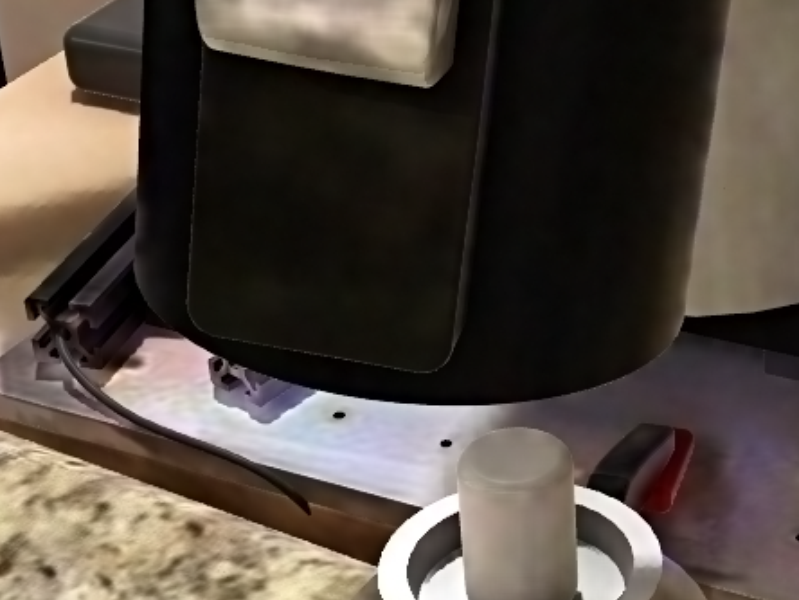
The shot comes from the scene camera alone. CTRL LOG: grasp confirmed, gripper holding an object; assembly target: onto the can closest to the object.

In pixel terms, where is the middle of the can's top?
(514, 455)
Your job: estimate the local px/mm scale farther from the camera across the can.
5.6
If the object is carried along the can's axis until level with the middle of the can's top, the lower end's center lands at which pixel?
(432, 485)
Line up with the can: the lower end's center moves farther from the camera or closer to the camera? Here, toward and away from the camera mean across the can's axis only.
Farther
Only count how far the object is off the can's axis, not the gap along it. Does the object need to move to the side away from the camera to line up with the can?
Yes
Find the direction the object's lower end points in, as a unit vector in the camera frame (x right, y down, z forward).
[-0.14, 0.90, 0.41]
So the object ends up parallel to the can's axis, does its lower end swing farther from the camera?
Yes
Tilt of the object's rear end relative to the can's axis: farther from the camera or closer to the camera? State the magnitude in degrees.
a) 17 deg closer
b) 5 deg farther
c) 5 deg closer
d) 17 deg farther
b
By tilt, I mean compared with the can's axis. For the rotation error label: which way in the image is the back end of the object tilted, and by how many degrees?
Right, 9°
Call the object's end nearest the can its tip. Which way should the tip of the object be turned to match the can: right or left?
Right
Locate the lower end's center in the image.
(414, 277)
